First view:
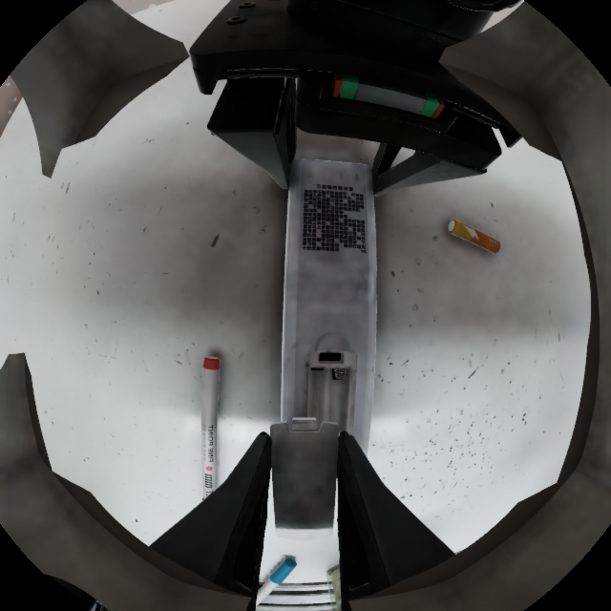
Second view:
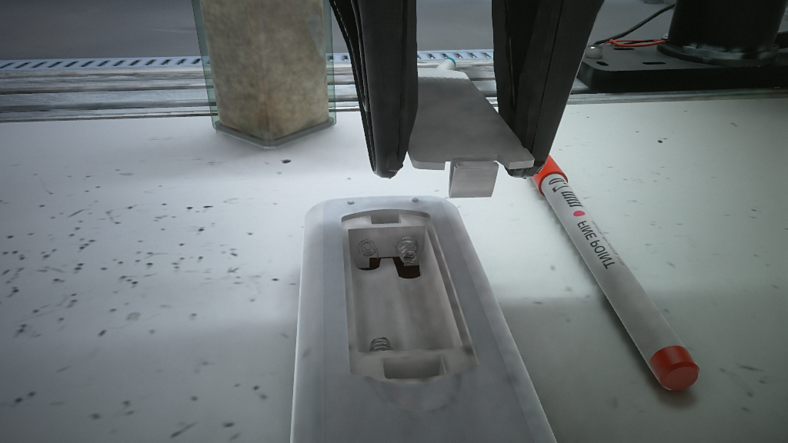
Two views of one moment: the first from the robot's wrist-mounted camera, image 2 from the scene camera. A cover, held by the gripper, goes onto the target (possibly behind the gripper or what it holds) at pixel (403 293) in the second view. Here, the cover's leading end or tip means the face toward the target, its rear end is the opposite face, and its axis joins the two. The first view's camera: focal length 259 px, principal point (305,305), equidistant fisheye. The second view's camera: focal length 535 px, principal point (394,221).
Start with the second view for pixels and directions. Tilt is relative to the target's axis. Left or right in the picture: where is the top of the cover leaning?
Right
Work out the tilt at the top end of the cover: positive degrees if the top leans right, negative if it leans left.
+3°
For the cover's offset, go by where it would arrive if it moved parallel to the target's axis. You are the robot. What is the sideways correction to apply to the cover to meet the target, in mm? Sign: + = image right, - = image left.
-13.5 mm
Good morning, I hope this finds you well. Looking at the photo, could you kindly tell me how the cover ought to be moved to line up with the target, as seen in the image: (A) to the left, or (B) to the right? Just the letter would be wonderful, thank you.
A
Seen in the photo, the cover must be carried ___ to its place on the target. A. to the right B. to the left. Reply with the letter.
B
